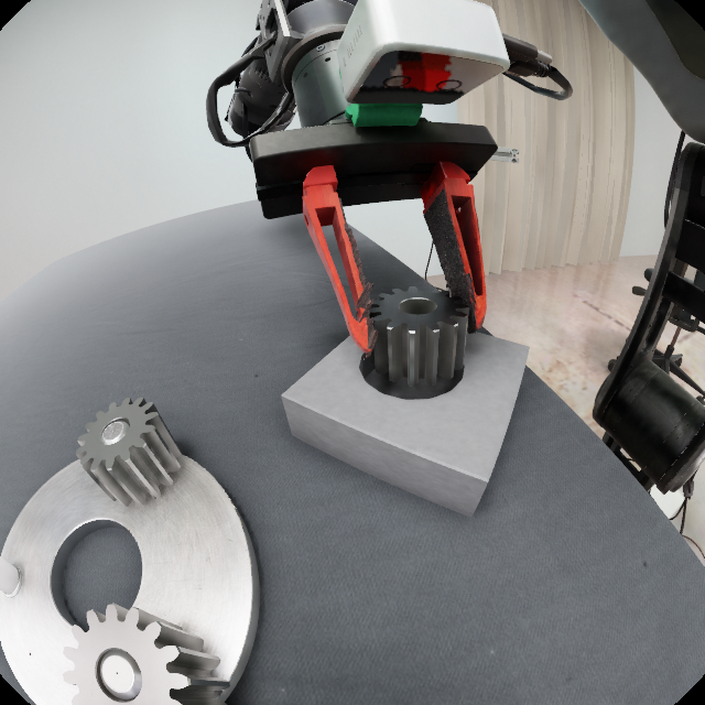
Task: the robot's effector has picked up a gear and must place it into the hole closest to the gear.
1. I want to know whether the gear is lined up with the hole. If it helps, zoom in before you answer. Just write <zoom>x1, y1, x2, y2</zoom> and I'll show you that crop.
<zoom>310, 250, 510, 450</zoom>
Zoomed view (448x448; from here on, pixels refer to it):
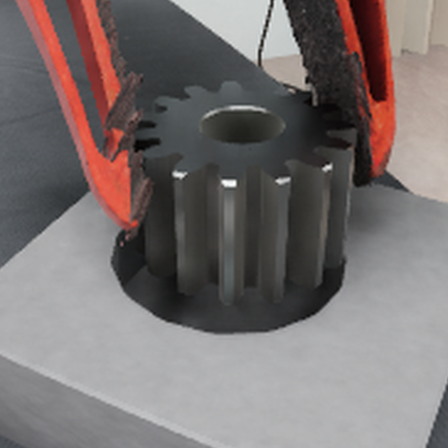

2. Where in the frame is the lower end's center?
(240, 238)

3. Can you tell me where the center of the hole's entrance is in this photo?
(229, 253)

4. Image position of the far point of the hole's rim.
(233, 190)

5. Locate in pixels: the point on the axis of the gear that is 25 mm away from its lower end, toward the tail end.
(241, 125)

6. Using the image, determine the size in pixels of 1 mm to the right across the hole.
5.0

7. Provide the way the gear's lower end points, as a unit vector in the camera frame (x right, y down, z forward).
[0.10, 0.83, 0.55]

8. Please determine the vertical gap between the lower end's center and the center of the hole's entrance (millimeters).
2 mm

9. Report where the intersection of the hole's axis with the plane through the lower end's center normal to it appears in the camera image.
(229, 245)

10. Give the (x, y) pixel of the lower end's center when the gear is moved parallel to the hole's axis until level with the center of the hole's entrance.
(240, 246)

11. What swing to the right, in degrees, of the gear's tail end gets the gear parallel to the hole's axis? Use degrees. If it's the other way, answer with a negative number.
2

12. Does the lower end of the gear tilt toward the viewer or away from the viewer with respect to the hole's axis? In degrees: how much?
toward, 1°

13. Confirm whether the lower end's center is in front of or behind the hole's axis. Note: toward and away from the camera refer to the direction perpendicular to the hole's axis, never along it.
behind

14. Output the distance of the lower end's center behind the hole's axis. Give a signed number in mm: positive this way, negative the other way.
3

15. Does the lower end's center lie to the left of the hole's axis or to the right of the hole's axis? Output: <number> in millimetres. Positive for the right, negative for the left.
2

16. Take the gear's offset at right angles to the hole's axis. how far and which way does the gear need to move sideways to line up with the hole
2 mm left

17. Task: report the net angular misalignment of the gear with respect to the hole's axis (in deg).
2°
